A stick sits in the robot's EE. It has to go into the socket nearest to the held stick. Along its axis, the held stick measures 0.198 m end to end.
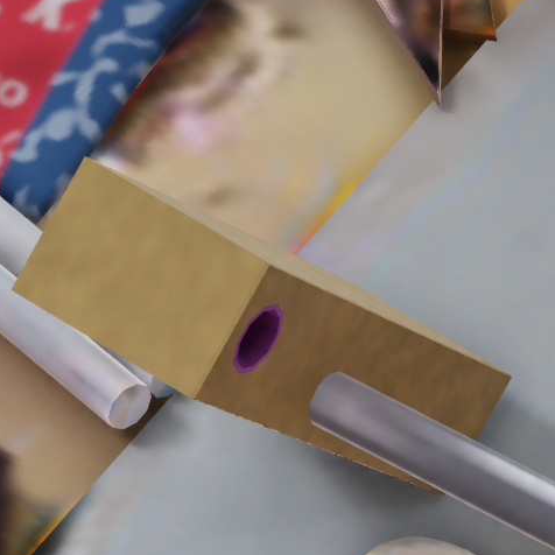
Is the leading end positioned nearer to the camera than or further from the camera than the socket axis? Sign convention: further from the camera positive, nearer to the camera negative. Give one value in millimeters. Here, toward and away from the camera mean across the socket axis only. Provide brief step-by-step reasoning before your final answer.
Leading end at [325, 397], socket at [258, 339]
Gap along the axis ≈ 11.0 mm
Pushed straight in, it lands at [254, 355]
Its miss has a component of 4.7 px further from the camera
Scale that way ≈ 3.57 px/mm
Offset = 4.7 / 3.57 = 1.3 mm
Answer: 1.3
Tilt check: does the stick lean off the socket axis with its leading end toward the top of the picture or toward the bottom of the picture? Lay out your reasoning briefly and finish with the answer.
Leading end at [325, 397]
30 mm back along its center line: [529, 502]
If it were straight, that would be at [526, 516]
The difference has a component of 13.6 px toward the top of the picture
At about 8.59 px/mm, that's 13.6 / 8.59 = 1.6 mm
Its back end leans asin(1.6 / 30) = 3° that way, so its leading end points toward the bottom of the picture
Answer: down
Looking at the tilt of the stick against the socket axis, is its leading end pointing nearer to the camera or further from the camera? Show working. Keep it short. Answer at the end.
If it were straight, the stick would be seen about 66° from end-on
It's seen about 63° from end-on
Its back end leans 66 - 63 = 3° nearer to the camera, so its leading end points further from the camera
Answer: further
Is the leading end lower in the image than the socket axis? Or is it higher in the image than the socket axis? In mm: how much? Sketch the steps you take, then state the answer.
Leading end at [325, 397], socket at [258, 339]
Gap along the axis ≈ 11.0 mm
Pushed straight in, it lands at [254, 355]
Its miss has a component of 16.0 px toward the bottom of the picture
Scale that way ≈ 8.32 px/mm
Offset = 16.0 / 8.32 = 1.9 mm
Answer: lower, 1.9 mm
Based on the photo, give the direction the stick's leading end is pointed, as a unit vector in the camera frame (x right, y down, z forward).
[-0.75, -0.43, 0.50]
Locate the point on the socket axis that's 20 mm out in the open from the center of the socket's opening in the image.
[389, 416]
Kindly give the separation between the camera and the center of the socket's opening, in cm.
58.0 cm
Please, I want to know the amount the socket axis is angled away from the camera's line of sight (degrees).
64 degrees
